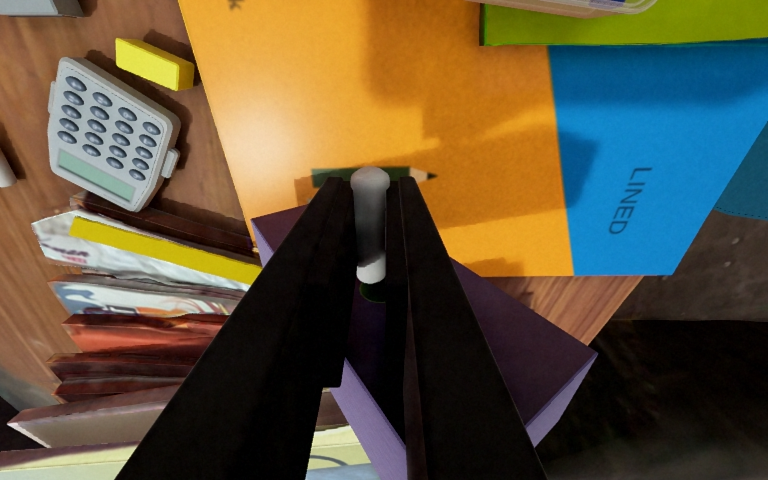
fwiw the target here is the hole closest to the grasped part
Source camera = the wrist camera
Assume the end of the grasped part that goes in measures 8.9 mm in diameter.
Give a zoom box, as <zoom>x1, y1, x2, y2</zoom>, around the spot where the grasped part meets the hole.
<zoom>270, 160, 460, 350</zoom>
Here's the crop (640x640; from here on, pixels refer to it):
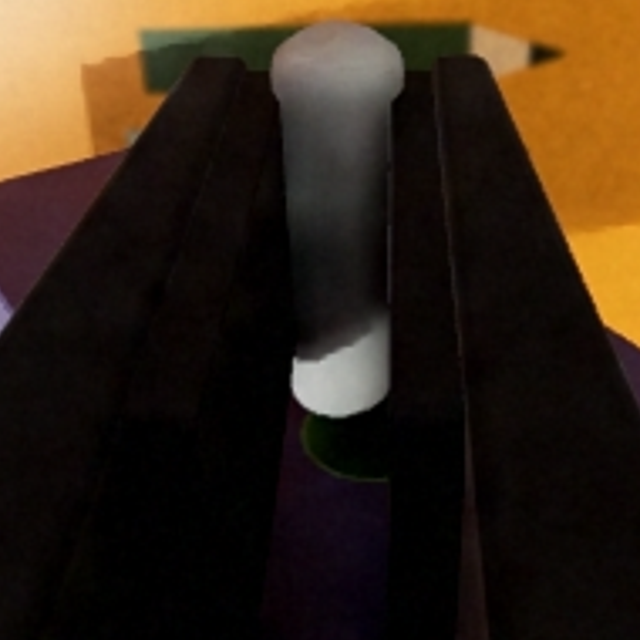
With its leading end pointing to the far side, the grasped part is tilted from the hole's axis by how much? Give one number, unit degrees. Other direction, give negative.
1
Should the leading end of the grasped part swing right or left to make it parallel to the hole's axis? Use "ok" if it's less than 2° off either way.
ok
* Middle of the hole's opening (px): (372, 431)
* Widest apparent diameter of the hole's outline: 132 px
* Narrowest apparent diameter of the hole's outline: 88 px
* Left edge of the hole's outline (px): (305, 432)
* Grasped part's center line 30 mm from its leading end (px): (338, 62)
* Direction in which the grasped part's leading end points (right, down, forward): [-0.02, 0.84, 0.55]
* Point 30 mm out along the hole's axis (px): (371, 104)
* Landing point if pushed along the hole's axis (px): (341, 420)
